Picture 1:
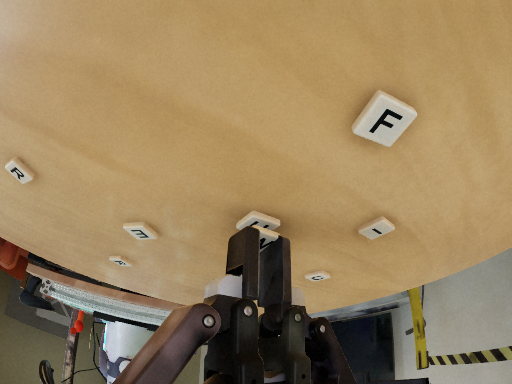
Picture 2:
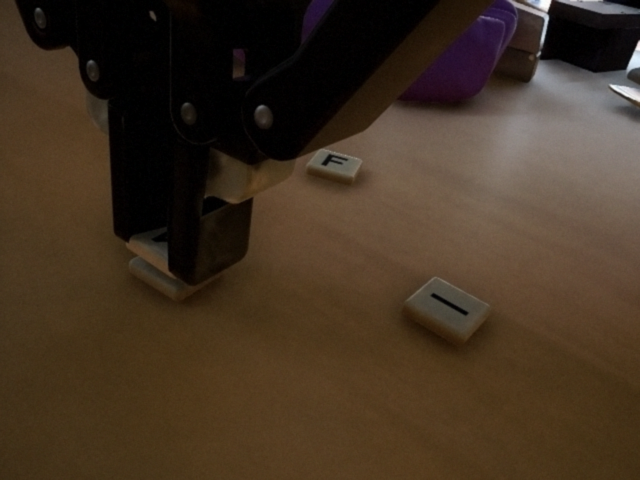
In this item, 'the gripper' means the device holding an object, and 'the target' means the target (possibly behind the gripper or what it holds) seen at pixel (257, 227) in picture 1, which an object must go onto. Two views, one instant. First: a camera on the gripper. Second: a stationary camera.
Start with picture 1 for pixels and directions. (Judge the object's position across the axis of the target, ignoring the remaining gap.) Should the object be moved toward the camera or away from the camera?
toward the camera

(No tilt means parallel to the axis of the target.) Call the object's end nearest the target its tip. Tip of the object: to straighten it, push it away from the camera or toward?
Toward

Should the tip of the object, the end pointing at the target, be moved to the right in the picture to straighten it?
Yes

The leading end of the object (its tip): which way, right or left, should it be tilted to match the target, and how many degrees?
Right, 7°

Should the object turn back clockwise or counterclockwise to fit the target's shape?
counterclockwise

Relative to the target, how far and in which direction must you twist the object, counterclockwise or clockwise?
Twist it 2° counterclockwise.
